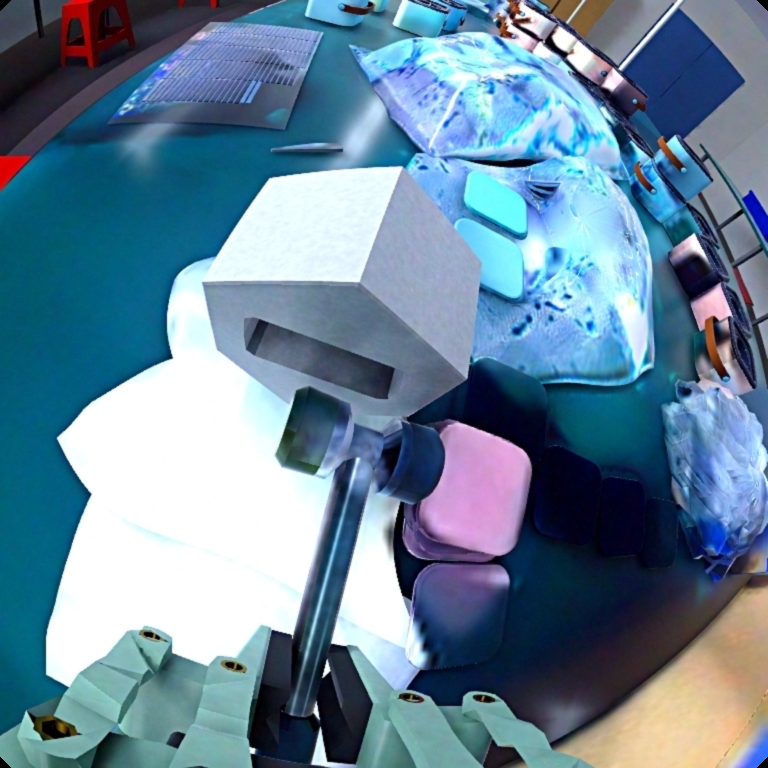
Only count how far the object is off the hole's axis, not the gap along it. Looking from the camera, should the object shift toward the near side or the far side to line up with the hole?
Near side
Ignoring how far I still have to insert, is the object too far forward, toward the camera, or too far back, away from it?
It's too far back.
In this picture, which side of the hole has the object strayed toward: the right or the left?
It has strayed toward the right.
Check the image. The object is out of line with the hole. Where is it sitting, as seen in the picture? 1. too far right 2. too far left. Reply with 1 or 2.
1
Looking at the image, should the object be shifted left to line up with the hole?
Yes
